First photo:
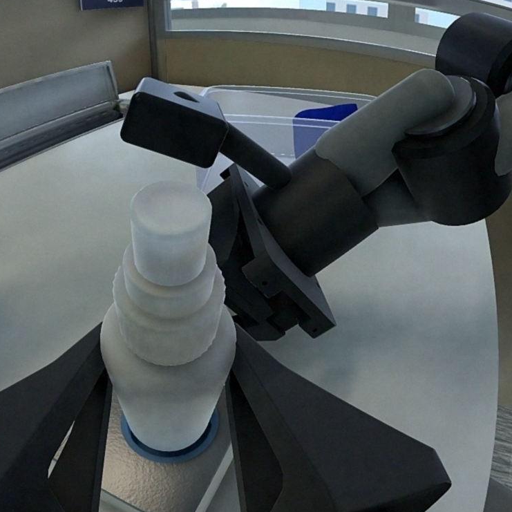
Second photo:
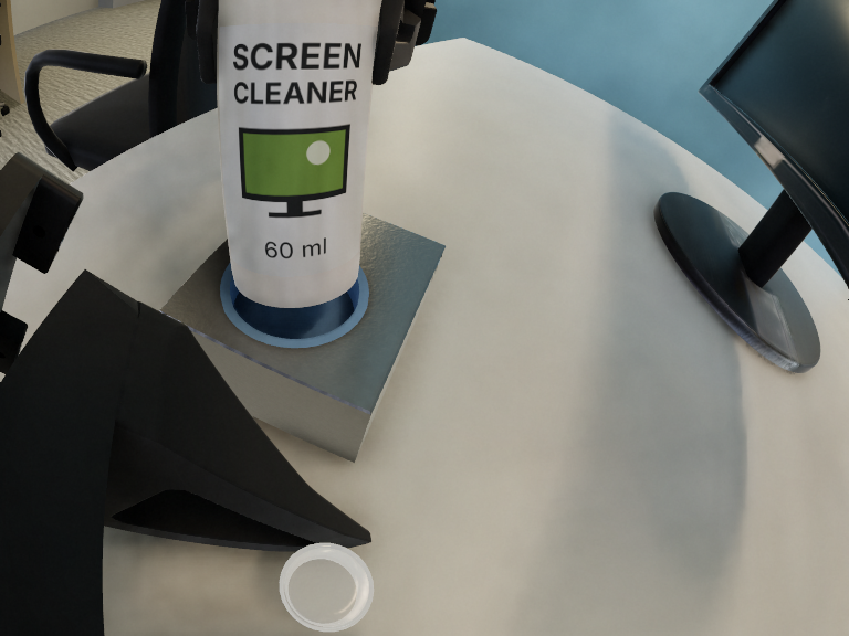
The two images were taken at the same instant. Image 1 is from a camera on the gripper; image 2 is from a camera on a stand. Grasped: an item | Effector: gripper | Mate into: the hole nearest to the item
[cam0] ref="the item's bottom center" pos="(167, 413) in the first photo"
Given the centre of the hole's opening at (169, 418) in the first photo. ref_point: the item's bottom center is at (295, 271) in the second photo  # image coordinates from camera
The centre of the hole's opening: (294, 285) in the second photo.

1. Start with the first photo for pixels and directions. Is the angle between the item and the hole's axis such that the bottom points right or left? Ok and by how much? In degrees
3 degrees left

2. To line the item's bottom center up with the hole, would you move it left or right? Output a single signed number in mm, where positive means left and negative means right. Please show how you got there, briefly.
Bottom at (167, 413), hole at (169, 418)
Gap along the axis ≈ 5.7 mm
Pushed straight in, it lands at (168, 418)
Its miss has a component of 0.2 px left
Scale that way ≈ 2.22 px/mm
Offset = 0.2 / 2.22 = 0.1 mm
Answer: -0.1

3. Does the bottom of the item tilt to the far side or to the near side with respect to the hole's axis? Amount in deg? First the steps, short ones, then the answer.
If it were straight, the item would be seen about 29° from end-on
It's seen about 15° from end-on
Its top leans 29 - 15 = 14° to the near side, so its bottom points to the far side
Answer: 14 degrees to the far side
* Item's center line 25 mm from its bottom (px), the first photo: (167, 396)
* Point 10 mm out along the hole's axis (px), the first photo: (167, 408)
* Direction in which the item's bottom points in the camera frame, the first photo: [-0.06, 0.72, 0.69]
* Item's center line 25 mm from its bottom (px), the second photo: (293, 188)
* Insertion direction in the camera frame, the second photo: [-0.26, 0.62, 0.74]
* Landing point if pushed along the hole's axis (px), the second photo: (295, 285)
